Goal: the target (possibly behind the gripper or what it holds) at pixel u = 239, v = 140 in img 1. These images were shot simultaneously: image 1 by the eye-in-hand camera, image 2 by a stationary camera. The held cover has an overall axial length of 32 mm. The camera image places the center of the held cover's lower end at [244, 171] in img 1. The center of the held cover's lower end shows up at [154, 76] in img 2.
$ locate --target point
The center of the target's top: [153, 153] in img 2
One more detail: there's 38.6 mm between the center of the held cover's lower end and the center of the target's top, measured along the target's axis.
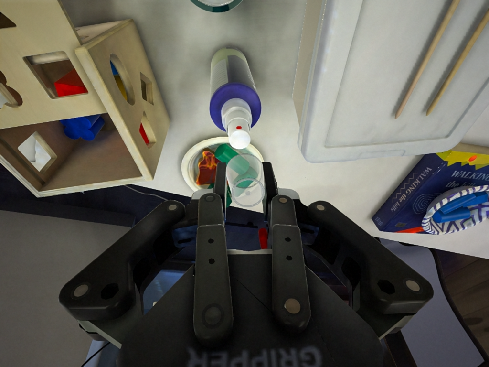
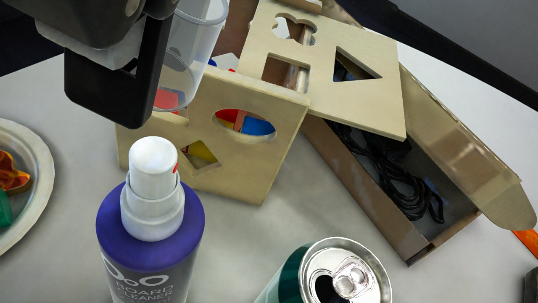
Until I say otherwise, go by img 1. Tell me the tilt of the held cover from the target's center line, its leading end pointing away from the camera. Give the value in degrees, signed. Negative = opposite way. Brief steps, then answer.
If it were straight, the held cover would be seen about 40° from end-on
It's seen about 24° from end-on
Its back end leans 40 - 24 = 16° towards the camera, so its leading end points away from the camera
Answer: +16

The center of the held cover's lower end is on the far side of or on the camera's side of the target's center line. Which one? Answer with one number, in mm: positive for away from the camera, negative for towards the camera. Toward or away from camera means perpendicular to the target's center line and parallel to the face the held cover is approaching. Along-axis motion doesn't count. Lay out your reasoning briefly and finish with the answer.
Img 1: leading end at [244, 171], target at [239, 140]
Img 2: leading end at [154, 76], target at [153, 153]
Let g be the gap along the axis, d the offset away from img 1's camera, and s the offset to the right in img 1
s ≈ 0.2 mm
In img 1 it looks 21.0 mm out along the axis: 0.54 g + 0.84 d = 21.0
In img 2 it looks -0.4 mm across the axis (right is positive): -0.95 d - 0.32 s = -0.4
Solving: g = 38.3 mm, d = 0.4 mm
Answer: +0.4
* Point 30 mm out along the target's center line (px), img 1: [243, 163]
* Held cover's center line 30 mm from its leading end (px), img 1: [248, 192]
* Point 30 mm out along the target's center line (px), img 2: [155, 96]
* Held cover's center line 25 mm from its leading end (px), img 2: [183, 13]
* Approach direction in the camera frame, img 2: [-0.25, 0.60, 0.76]
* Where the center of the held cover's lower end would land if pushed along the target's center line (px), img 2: [152, 153]
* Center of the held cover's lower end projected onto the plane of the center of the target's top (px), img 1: [240, 140]
